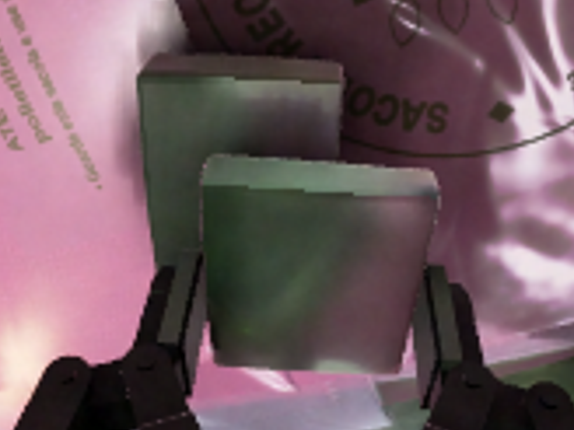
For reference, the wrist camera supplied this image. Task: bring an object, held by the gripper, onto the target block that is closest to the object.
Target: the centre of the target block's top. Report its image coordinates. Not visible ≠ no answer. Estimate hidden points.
[237, 207]
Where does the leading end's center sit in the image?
[313, 261]
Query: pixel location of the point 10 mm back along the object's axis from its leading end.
[312, 285]
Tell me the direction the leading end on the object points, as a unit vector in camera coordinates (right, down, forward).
[-0.03, -0.58, 0.81]
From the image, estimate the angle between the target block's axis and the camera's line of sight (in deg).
34 degrees
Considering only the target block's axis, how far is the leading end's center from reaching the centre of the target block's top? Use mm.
5.7 mm
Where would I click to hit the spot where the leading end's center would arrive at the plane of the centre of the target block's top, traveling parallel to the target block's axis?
[314, 250]
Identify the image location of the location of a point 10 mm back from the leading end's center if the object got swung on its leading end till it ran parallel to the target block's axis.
[311, 283]
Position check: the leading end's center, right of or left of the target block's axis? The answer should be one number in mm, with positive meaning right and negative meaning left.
+24.3
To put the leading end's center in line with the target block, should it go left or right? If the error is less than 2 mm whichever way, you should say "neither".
left
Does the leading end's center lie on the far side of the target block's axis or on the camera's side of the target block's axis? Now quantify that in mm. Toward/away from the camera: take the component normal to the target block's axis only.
far side, 10.9 mm
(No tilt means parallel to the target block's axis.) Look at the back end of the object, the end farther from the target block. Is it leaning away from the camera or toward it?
Away
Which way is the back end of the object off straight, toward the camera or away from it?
Away from the camera, by 4°.
